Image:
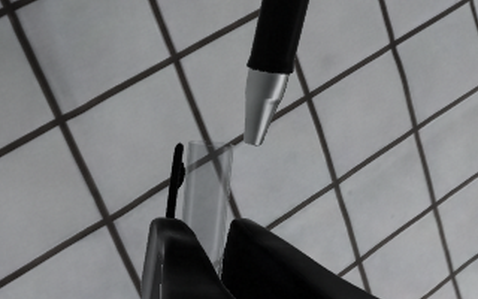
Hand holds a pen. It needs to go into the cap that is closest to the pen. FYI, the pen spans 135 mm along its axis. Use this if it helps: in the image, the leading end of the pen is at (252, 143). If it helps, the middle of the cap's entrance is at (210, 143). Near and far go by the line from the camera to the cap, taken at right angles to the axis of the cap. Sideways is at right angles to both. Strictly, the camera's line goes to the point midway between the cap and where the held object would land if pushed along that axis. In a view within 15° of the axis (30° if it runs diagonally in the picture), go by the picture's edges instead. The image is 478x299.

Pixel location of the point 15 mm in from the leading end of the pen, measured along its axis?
(268, 71)
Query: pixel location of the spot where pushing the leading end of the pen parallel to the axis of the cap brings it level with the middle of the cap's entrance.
(251, 150)
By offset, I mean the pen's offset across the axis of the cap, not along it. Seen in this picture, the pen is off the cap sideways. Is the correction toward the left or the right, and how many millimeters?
Toward the left, 8.3 mm
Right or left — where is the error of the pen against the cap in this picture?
Right
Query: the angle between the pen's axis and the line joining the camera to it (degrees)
77
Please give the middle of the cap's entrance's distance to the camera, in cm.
11.9 cm
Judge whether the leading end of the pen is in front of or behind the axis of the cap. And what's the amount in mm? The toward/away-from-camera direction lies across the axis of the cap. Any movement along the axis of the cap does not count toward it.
Unclear from this view: probably between 16.0 mm in front and 3.0 mm in front. A closer look or another angle would help.
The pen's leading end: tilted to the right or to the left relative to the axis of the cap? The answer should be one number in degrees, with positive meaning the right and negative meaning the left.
-6
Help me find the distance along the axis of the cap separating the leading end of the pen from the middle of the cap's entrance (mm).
1.4
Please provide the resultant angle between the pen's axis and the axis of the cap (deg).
9
